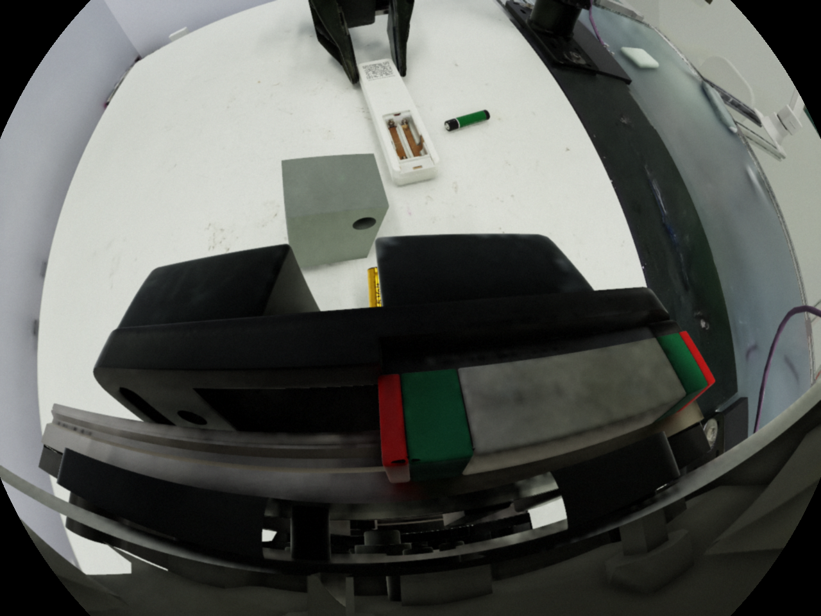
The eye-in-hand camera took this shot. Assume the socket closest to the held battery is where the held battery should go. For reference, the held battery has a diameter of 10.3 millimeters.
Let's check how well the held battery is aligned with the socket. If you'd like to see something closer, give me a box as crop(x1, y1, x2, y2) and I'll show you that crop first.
crop(300, 200, 430, 330)
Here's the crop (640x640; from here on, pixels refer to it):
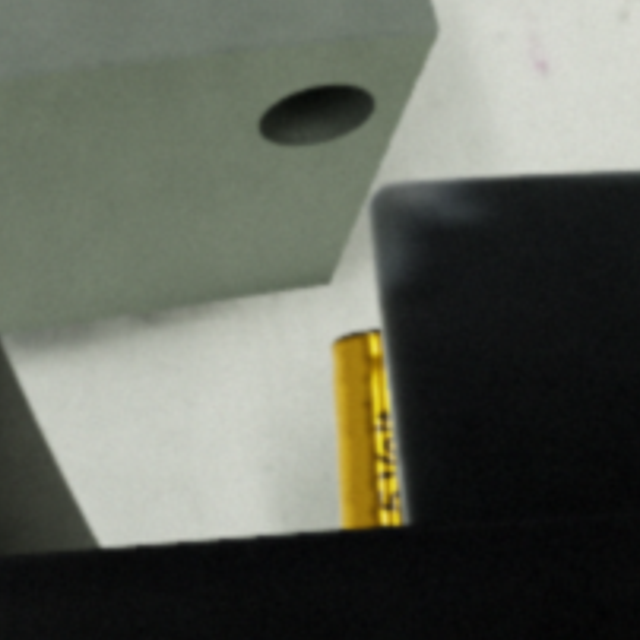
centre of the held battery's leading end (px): (378, 339)
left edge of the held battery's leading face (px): (330, 343)
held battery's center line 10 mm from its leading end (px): (383, 432)
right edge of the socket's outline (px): (374, 101)
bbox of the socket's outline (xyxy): [258, 84, 374, 145]
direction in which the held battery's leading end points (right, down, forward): [-0.07, -0.99, 0.11]
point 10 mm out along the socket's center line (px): (336, 195)
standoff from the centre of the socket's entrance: 26.3 mm
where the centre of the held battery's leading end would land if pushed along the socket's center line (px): (324, 125)
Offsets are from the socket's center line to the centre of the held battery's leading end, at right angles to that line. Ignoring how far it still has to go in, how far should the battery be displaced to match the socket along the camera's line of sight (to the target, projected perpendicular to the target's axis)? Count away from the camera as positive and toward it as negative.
-2.4 mm
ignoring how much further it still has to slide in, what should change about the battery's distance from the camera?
make it closer
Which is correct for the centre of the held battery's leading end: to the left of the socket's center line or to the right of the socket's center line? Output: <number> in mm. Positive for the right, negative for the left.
0.6
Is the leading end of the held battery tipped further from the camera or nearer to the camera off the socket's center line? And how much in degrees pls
nearer, 5.5 degrees
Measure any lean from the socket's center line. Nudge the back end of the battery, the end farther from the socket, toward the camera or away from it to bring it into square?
Toward the camera
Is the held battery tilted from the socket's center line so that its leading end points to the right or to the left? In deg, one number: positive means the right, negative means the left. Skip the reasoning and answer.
10.9
